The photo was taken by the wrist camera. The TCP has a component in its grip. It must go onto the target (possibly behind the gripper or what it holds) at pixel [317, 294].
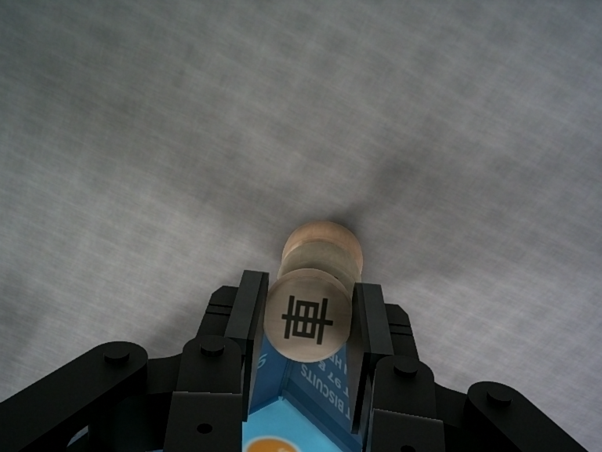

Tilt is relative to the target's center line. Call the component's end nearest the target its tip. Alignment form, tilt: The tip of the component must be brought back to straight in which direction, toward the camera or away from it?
The tip must be brought back 26° toward the camera.

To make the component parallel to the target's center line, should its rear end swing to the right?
No

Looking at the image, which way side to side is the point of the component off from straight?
Left

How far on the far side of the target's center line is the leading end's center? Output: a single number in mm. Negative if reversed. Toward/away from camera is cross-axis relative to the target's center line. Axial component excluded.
-0.3

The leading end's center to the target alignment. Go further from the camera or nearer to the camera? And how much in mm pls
0.3 mm further

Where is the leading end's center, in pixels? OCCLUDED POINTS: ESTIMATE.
[307, 309]

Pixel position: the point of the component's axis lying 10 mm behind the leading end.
[307, 319]

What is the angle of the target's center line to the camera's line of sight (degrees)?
39

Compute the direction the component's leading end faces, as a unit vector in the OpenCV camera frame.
[0.02, -0.12, 0.99]

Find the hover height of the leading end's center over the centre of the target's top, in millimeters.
7.7

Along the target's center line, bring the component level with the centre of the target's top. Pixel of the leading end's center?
[310, 292]
